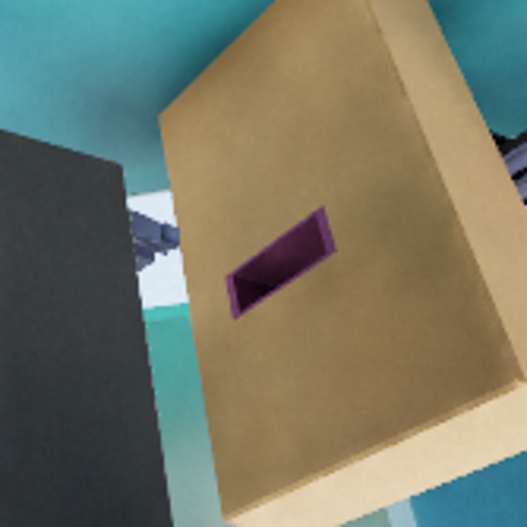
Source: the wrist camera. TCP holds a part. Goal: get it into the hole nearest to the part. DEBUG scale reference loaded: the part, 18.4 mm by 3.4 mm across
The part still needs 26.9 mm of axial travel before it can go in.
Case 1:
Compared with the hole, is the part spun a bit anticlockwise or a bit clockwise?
clockwise
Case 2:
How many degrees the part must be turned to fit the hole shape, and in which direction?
6.7° counterclockwise
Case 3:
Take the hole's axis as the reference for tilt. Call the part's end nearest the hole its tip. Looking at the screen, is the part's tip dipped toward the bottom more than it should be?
Yes
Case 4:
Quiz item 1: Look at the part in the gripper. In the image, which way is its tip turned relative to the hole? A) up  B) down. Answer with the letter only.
B
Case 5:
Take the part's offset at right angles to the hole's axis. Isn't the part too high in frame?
No
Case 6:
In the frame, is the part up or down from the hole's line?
It's down from the line in the frame.
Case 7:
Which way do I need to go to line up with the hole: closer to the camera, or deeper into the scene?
Deeper into the scene.
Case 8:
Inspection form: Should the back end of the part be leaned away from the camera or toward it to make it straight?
The back end should be leaned 3.3° toward the camera.
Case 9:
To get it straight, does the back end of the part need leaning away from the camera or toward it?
Toward the camera
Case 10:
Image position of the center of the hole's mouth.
[276, 265]
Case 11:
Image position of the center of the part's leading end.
[144, 259]
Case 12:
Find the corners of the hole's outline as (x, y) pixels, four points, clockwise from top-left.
[232, 275], [315, 214], [327, 253], [239, 312]
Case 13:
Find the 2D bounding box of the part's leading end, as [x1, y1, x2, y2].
[112, 228, 180, 288]
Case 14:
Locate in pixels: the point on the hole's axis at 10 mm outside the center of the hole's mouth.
[230, 250]
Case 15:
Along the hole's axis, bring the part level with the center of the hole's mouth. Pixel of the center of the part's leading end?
[277, 297]
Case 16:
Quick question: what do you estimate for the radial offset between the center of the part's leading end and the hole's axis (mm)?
6 mm
